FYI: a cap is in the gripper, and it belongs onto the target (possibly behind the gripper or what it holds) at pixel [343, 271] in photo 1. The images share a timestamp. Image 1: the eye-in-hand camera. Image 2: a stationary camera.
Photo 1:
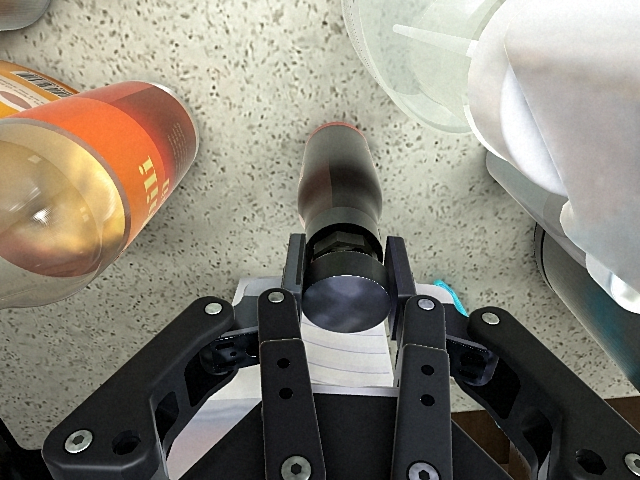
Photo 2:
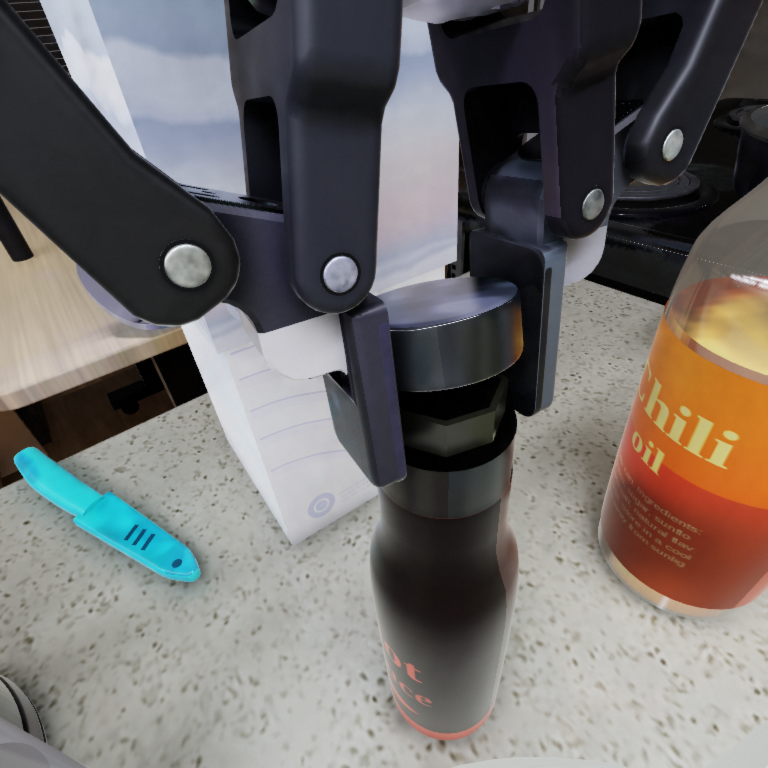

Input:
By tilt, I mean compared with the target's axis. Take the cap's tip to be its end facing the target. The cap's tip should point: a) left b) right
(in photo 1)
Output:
a
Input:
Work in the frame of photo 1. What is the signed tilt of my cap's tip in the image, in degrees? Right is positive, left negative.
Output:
2.8°
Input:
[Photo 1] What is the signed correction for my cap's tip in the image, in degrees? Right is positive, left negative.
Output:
-2.8°
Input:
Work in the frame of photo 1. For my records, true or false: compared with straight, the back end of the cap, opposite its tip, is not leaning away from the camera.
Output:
False
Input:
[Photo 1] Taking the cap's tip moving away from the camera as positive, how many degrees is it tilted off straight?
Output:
-15.0°
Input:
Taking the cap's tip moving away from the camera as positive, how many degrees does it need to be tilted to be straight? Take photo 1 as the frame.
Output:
15.0°
